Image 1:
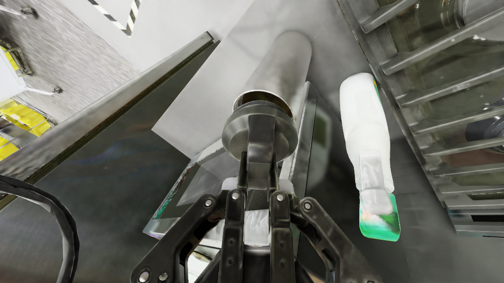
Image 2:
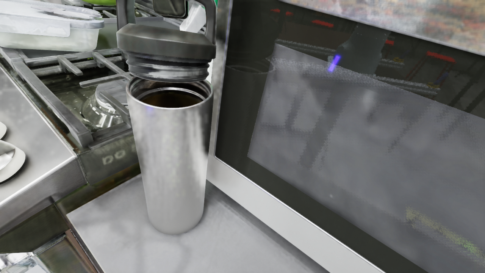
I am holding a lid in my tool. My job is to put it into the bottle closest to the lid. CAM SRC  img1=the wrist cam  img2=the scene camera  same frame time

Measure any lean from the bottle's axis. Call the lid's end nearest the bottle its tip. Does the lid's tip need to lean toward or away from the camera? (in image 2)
It needs to lean away from the camera.
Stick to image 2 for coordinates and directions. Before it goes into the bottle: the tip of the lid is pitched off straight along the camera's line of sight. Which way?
Toward the lens
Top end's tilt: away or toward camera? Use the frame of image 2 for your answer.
away
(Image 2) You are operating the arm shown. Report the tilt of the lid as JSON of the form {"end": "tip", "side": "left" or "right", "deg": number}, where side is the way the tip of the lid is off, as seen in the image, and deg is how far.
{"end": "tip", "side": "left", "deg": 2}
